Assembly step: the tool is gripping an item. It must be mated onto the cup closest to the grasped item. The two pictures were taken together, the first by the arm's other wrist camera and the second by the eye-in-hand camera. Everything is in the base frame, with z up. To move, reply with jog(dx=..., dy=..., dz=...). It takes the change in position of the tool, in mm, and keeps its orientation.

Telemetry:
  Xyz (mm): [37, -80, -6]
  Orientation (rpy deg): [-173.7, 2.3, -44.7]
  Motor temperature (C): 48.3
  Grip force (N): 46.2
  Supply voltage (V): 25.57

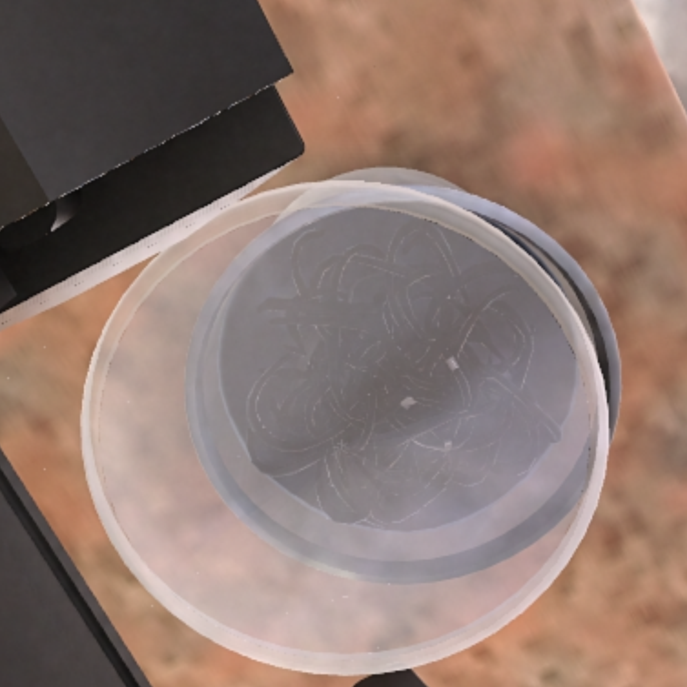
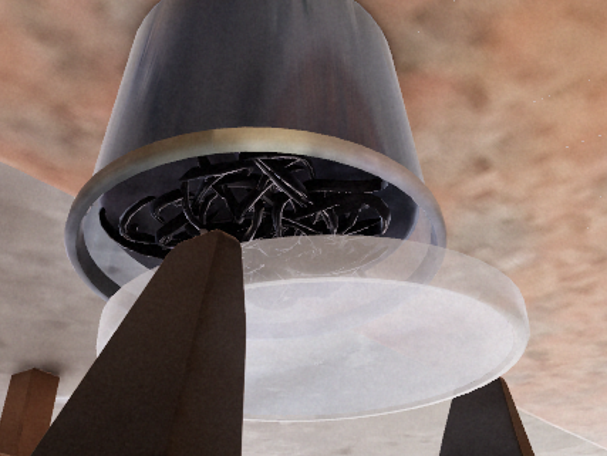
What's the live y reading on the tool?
-80

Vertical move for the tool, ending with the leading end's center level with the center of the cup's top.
jog(dx=0, dy=0, dz=-17)
